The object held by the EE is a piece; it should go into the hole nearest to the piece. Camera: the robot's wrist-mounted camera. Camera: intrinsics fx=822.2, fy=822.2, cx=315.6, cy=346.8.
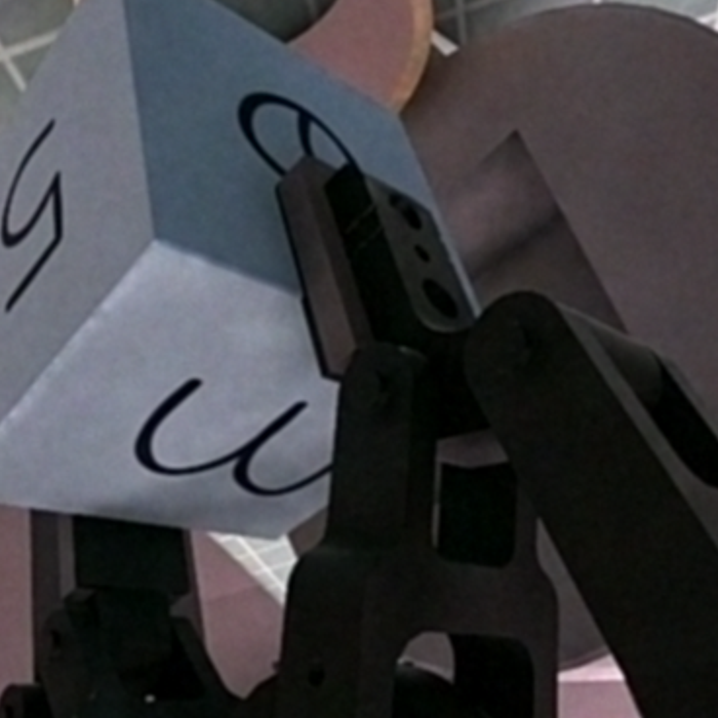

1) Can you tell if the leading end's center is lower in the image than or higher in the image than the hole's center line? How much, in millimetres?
Lower, 10.4 mm
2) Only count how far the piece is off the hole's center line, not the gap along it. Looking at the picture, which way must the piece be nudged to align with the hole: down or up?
Up
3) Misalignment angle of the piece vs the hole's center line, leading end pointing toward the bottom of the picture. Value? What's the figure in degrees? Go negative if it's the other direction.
1
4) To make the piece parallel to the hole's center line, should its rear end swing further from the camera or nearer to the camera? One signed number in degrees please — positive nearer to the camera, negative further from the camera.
0
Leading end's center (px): (338, 325)
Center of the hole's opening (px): (464, 322)
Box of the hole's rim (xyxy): [340, 128, 647, 521]
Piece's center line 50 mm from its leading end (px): (131, 248)
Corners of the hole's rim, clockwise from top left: (340, 291), (516, 128), (647, 368), (410, 521)
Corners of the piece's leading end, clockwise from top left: (399, 113), (511, 376), (276, 543), (227, 291)
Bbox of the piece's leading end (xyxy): [227, 113, 511, 543]
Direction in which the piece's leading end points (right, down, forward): [0.75, 0.25, 0.62]
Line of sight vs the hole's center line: 43 deg
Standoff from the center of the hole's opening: 36.1 mm
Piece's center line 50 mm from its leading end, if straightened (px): (129, 252)
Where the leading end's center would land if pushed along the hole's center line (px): (448, 363)
